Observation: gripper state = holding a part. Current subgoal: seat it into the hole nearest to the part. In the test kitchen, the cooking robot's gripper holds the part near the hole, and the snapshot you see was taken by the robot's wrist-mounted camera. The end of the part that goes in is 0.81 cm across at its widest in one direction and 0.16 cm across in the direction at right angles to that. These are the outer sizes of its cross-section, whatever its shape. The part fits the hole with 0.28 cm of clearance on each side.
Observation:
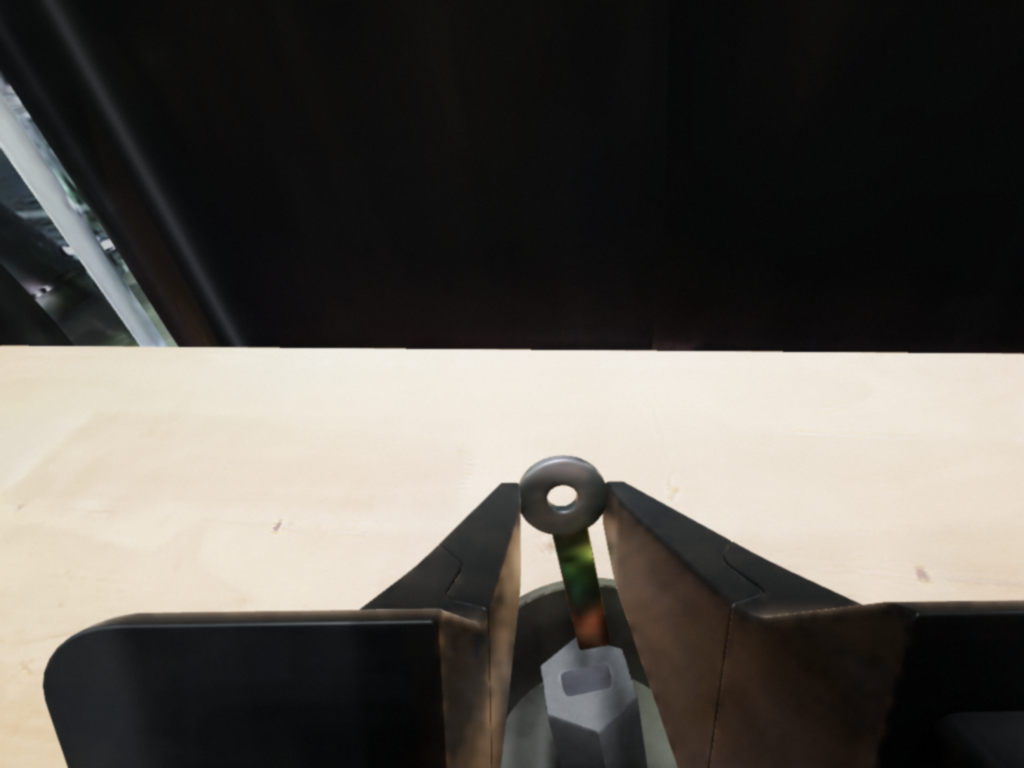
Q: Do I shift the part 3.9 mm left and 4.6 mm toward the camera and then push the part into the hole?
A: No. That move goes the wrong way. Tilt the part's tail end 2° toward the camera, pivoting on its leading end. Turn it 3° counterclockwise, as seen from its tail end. Move the part 3.9 mm left and 4.6 mm away from the camera. Then slide it straight in.
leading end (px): (594, 646)
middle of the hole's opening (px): (586, 679)
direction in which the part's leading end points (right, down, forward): [0.22, 0.91, 0.36]
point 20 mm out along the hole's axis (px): (576, 629)
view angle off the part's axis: 40°
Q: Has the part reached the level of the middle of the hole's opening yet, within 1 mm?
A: no
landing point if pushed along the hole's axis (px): (603, 693)
